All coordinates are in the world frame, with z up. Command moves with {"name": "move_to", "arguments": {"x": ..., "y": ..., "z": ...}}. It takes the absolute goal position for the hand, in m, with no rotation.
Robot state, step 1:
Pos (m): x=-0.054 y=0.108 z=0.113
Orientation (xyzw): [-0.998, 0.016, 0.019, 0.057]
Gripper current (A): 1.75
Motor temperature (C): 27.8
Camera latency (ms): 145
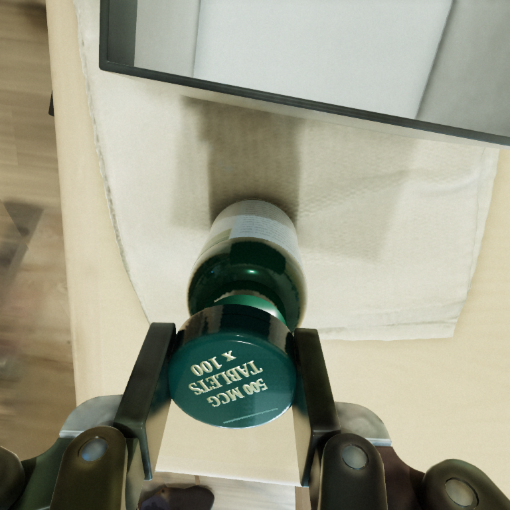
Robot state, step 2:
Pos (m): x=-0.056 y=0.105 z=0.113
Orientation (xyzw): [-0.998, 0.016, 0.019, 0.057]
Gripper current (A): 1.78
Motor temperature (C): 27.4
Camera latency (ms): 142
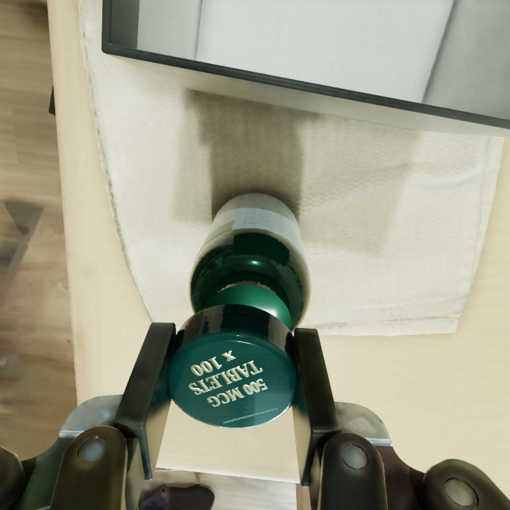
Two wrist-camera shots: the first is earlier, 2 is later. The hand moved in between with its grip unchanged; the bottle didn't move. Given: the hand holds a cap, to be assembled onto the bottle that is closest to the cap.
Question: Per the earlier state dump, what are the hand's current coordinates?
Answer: x=-0.056 y=0.105 z=0.113

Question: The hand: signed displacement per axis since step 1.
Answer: x=-0.002 y=-0.003 z=0.000

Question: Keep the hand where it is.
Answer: {"name": "move_to", "arguments": {"x": -0.056, "y": 0.105, "z": 0.113}}
